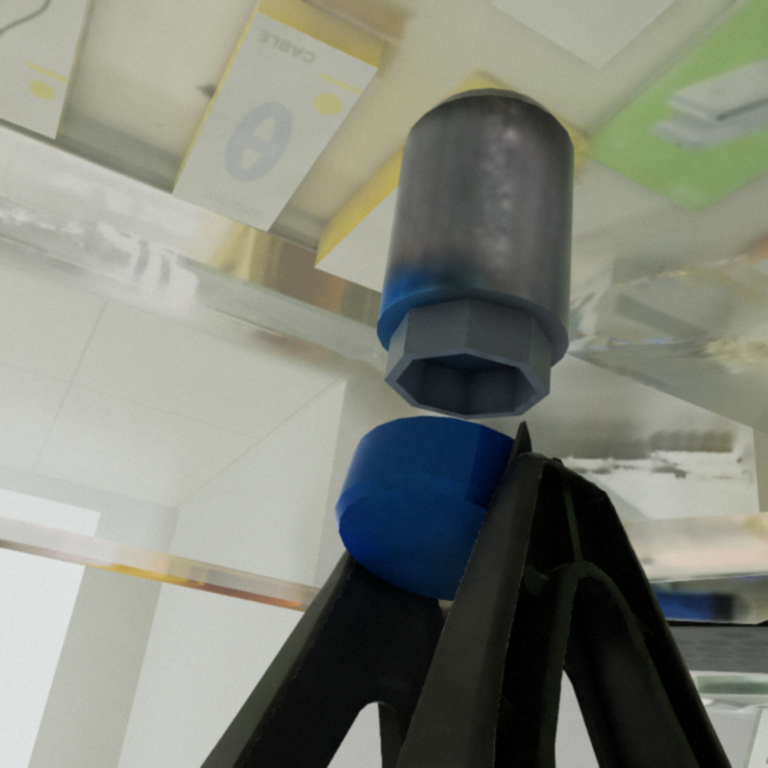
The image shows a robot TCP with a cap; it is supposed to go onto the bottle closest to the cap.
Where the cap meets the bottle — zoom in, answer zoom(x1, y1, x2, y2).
zoom(280, 300, 620, 640)
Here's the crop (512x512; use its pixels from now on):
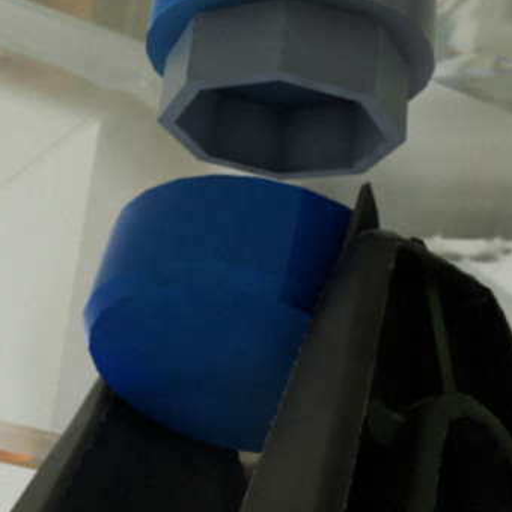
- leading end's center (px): (258,276)
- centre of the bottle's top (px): (278,131)
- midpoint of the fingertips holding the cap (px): (279,332)
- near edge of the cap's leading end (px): (272,179)
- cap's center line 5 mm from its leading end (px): (246,326)
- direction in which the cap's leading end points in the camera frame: [0.24, -0.72, 0.64]
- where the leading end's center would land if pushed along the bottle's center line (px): (269,155)
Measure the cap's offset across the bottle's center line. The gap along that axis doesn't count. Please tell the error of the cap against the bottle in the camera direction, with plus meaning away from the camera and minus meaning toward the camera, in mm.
+4.9 mm
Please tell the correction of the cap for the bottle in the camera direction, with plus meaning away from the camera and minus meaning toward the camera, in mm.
-4.9 mm
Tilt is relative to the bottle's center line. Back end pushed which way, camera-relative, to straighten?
Away from the camera.
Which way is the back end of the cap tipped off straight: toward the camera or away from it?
The back end is tipped toward the camera.
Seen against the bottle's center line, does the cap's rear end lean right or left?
left
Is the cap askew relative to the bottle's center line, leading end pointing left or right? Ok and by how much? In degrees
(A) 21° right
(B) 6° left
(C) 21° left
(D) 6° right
D
